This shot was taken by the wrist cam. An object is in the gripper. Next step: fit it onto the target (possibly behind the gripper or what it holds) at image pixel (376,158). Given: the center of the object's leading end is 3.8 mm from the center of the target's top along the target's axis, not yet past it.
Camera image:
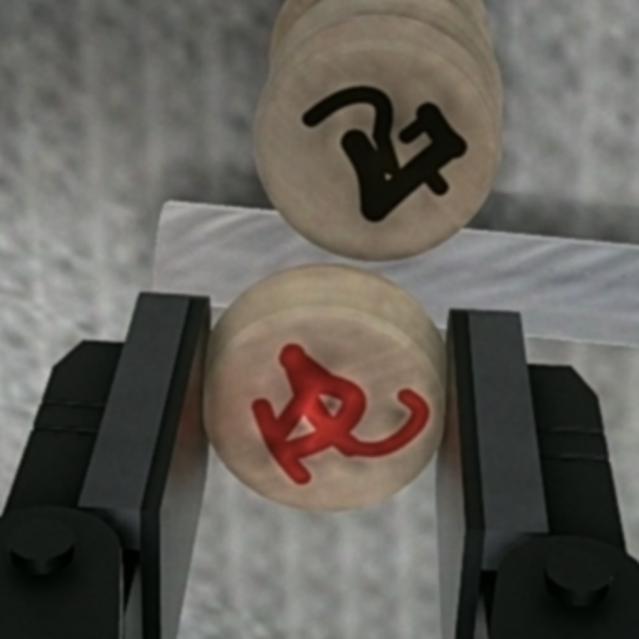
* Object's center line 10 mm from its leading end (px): (323, 412)
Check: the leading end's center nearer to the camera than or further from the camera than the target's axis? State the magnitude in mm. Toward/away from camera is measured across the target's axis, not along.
Further, 21 mm
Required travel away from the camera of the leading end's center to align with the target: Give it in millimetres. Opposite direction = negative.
-21
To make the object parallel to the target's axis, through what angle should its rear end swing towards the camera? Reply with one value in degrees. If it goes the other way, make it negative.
4
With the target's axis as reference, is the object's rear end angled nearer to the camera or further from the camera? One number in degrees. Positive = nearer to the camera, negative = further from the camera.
-4
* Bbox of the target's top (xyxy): [259, 45, 495, 265]
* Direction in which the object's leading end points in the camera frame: [0.06, -0.47, 0.88]
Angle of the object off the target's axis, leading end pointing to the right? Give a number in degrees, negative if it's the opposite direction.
0
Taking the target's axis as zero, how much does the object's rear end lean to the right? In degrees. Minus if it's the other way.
0
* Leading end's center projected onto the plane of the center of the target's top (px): (328, 343)
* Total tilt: 4°
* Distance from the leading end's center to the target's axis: 21 mm
